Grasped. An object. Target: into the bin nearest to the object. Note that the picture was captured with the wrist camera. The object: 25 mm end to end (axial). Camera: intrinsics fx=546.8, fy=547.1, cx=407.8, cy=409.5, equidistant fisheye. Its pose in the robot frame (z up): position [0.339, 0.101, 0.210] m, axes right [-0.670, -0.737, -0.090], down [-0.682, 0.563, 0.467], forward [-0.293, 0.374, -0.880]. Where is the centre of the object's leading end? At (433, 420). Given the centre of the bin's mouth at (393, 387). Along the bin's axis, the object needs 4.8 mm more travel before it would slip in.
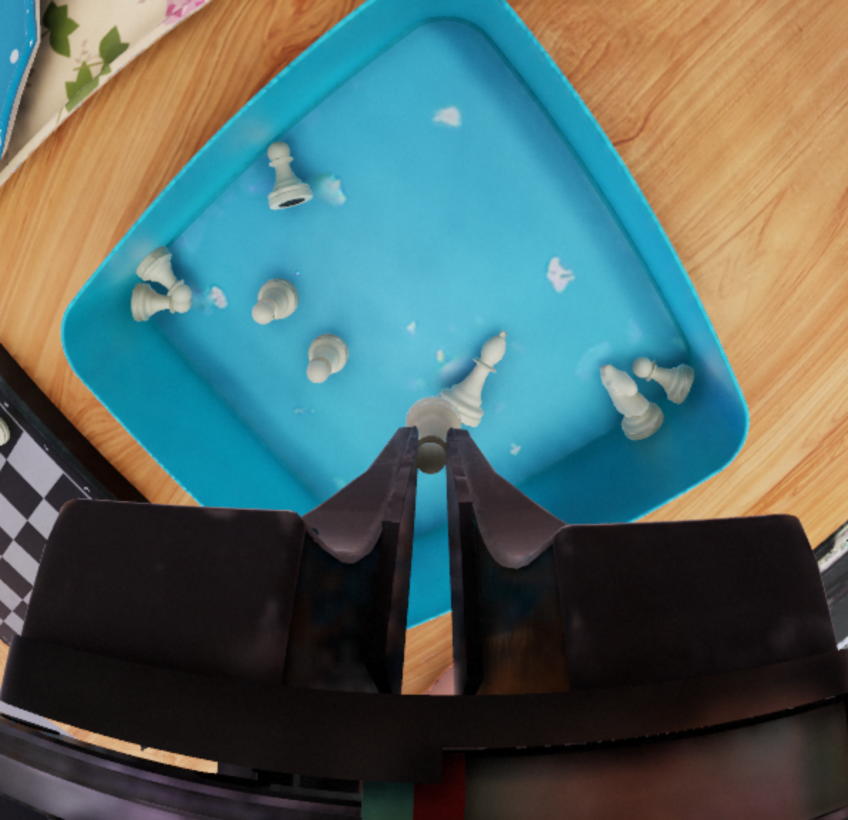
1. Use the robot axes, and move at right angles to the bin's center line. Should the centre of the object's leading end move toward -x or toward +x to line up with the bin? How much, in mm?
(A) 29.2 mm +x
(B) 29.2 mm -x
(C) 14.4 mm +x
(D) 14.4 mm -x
C
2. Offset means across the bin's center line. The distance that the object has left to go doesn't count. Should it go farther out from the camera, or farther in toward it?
Farther in toward the camera, 6.1 mm.
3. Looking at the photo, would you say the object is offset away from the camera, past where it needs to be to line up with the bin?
Yes
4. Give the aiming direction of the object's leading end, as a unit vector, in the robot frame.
[0.01, 0.00, -1.00]
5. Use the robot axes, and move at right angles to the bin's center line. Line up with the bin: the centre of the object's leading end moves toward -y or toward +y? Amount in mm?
3.8 mm +y
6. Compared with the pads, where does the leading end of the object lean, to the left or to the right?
right
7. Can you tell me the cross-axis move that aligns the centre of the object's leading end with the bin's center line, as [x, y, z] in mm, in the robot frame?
[14.4, 3.8, 0.0]
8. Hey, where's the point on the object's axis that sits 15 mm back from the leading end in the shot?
(431, 447)
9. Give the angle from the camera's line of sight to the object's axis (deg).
30
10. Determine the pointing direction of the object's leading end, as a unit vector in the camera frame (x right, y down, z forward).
[0.08, -0.48, 0.87]
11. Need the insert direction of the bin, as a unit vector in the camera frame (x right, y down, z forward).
[0.09, -0.47, 0.88]
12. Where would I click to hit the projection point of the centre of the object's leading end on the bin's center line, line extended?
(391, 394)
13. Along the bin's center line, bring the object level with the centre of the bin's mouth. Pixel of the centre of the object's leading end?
(434, 412)
